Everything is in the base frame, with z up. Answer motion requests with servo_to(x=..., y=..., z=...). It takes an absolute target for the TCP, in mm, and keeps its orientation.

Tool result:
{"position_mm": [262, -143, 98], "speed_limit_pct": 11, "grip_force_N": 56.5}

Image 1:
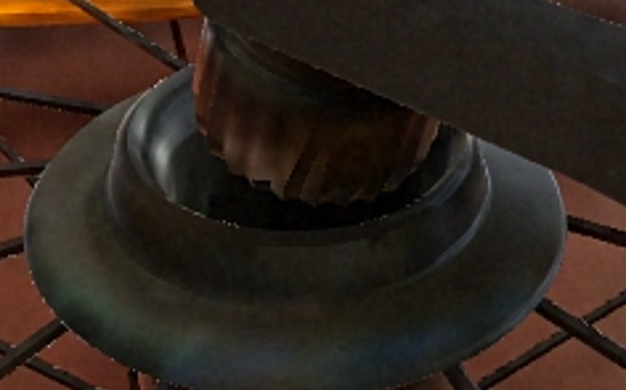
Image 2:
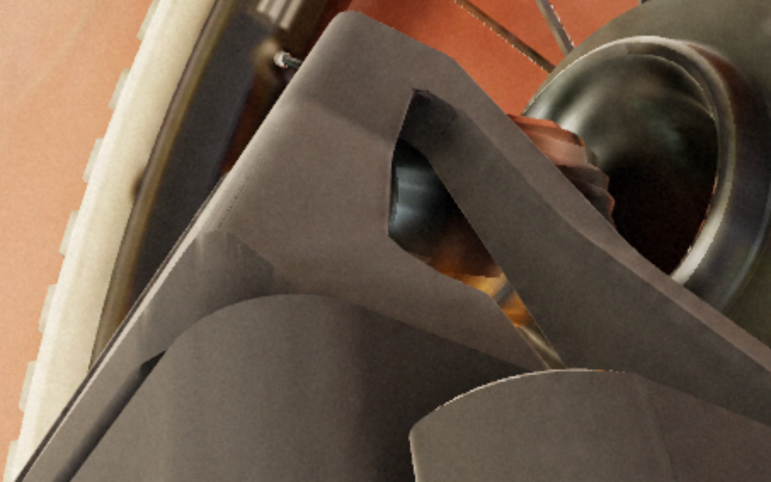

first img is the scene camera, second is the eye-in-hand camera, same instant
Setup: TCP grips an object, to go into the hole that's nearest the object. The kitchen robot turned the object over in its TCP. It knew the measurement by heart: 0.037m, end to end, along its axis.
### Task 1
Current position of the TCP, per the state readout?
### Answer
[262, -143, 98]
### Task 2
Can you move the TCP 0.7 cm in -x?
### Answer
servo_to(x=255, y=-143, z=98)
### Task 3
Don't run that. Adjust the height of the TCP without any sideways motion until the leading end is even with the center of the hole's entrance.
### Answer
servo_to(x=262, y=-143, z=94)
